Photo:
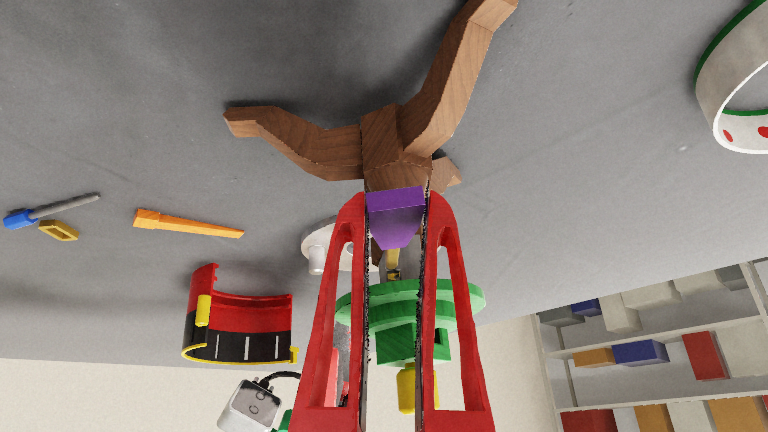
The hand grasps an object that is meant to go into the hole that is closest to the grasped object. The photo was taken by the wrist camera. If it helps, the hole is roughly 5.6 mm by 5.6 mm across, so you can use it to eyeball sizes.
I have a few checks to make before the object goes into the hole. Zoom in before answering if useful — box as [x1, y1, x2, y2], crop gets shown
[340, 210, 440, 310]
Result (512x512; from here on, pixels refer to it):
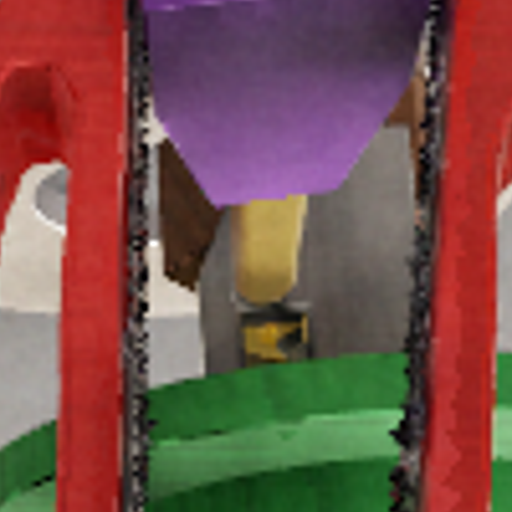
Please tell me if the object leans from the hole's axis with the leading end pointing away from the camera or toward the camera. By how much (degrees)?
6 degrees away
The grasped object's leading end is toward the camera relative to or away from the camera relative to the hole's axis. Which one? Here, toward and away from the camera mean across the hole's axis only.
away
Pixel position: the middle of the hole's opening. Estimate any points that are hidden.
(276, 340)
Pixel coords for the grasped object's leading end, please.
(262, 276)
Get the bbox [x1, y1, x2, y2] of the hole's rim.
[240, 306, 312, 374]
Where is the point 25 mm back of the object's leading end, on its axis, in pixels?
(267, 194)
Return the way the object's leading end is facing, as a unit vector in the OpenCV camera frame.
[0.00, 0.34, 0.94]
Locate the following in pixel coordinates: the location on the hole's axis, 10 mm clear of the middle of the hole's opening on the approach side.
(279, 301)
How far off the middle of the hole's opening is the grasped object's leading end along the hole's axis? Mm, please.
10.3 mm
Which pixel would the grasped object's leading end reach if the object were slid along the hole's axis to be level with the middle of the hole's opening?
(259, 316)
